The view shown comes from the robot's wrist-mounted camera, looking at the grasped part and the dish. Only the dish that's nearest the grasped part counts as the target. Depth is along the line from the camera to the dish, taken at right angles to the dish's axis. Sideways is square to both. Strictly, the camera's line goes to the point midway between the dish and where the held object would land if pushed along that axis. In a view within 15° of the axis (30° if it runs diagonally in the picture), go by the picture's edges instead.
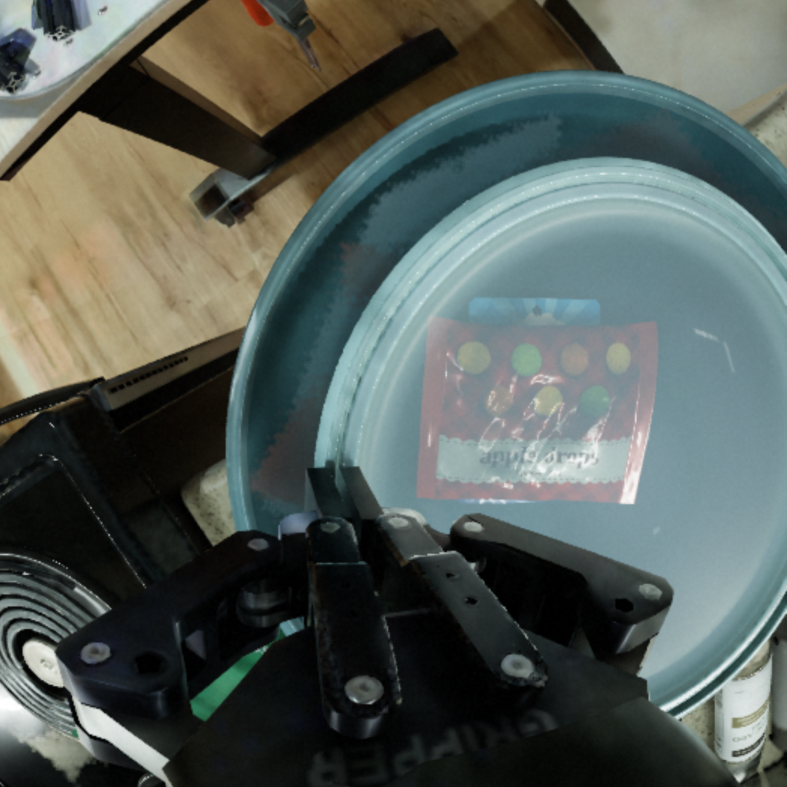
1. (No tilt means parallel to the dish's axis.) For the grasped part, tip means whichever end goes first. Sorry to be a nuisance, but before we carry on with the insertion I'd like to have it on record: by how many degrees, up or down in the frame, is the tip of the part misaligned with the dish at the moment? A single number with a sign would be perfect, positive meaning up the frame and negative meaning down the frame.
-8°
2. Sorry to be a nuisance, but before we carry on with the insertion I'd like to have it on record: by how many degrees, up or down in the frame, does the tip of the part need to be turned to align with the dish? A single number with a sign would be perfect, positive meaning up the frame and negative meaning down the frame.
+8°
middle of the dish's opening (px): (601, 479)
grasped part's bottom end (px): (614, 496)
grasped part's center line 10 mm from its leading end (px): (624, 502)
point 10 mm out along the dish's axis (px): (609, 490)
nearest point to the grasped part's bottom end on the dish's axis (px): (613, 495)
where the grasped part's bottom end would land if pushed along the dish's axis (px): (601, 479)
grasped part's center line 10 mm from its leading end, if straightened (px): (623, 508)
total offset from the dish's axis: 0.2 mm
